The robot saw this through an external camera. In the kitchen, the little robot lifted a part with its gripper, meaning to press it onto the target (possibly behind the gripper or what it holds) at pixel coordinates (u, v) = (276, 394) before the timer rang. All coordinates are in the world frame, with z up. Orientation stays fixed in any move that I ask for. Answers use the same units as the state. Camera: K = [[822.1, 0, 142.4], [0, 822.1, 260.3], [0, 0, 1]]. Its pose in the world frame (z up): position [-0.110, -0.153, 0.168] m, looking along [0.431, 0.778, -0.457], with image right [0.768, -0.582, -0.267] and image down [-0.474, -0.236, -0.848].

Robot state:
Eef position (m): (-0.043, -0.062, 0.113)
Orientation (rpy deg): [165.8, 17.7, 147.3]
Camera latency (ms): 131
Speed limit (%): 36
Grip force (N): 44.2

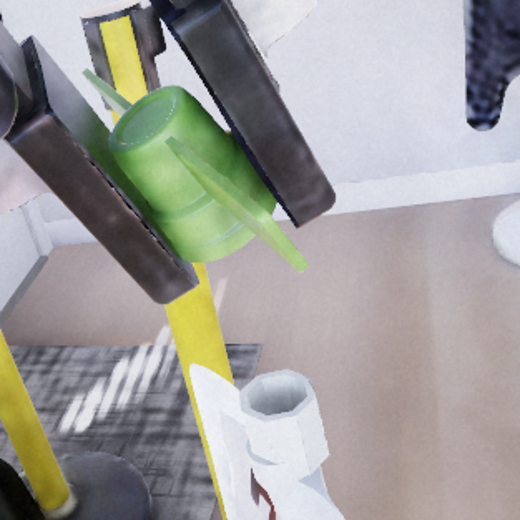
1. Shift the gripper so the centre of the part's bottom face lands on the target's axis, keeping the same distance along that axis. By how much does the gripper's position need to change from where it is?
(-0.002, -0.004, 0.000)
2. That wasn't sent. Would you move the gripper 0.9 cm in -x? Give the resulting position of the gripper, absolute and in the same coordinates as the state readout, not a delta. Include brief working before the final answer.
Now at (-0.043, -0.062, 0.113)
Move by (-0.009, 0.000, 0.000)
x: -0.043 - 0.009 = -0.052
y: -0.062 + 0.000 = -0.062
z: 0.113 + 0.000 = 0.113
Final answer: (-0.052, -0.062, 0.113)
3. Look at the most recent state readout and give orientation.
[165.8, 17.7, 147.3]
